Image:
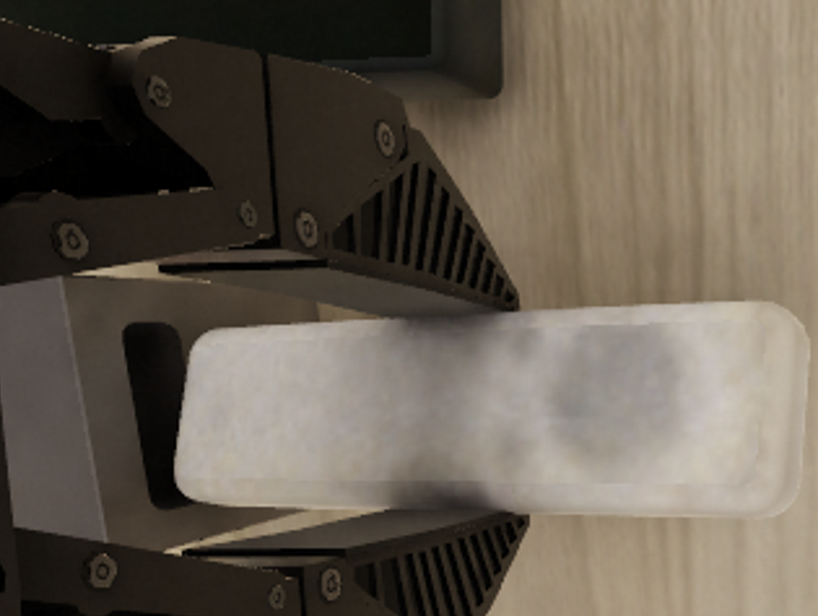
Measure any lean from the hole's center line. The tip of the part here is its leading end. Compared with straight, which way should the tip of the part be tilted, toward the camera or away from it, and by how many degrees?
Toward the camera, 12°
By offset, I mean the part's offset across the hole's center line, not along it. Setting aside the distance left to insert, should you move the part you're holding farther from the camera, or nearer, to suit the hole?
Nearer
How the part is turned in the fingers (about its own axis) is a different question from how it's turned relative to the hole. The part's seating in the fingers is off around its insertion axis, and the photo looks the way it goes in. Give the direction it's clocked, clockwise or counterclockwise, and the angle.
clockwise, 14°
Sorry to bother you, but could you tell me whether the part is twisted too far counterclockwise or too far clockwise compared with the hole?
Clockwise
